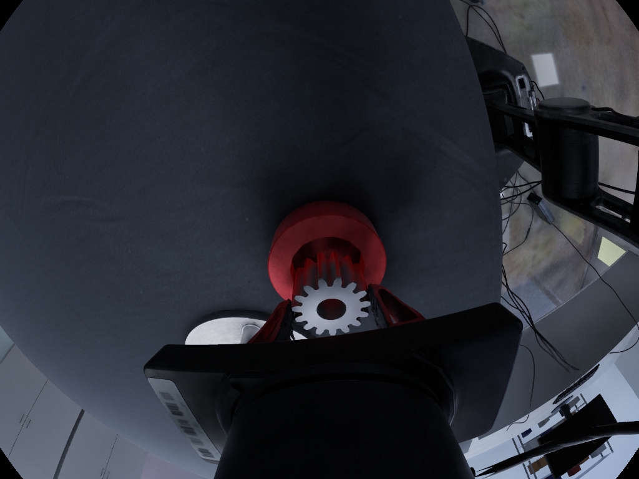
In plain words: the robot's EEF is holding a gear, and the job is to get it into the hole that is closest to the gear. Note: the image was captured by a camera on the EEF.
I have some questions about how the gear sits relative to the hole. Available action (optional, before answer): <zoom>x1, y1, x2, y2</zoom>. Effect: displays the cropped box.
<zoom>250, 220, 370, 340</zoom>
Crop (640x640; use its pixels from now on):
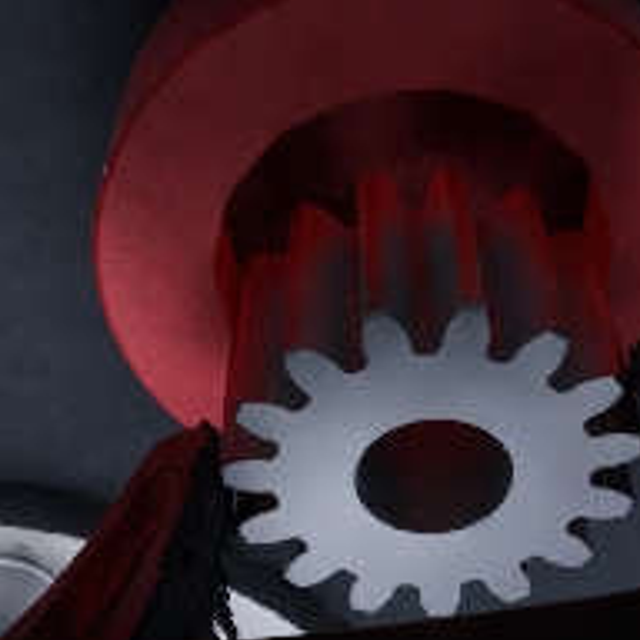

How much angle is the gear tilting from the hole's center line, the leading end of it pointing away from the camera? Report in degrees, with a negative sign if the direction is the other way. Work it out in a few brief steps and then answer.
Leading end at [420, 325]
20 mm back along its center line: [430, 442]
If it were straight, that would be at [434, 442]
The difference has a component of 0.3 px farther from the camera
At about 7.27 px/mm, that's 0.3 / 7.27 = 0.0 mm
Its tail end leans asin(0.0 / 20) = 0° that way
So: 0

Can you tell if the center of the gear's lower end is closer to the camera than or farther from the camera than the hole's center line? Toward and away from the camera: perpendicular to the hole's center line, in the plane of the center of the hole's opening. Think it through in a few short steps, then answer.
Leading end at [420, 325], hole at [414, 267]
Gap along the axis ≈ 3.0 mm
Pushed straight in, it lands at [419, 310]
Its miss has a component of 43.1 px farther from the camera
Scale that way ≈ 7.14 px/mm
Offset = 43.1 / 7.14 = 6.0 mm
So: Farther

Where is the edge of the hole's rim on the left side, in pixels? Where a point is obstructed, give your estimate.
[215, 290]

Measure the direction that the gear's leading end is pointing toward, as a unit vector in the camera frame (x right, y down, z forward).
[-0.02, -0.47, 0.88]

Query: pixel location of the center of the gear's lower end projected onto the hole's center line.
[416, 282]
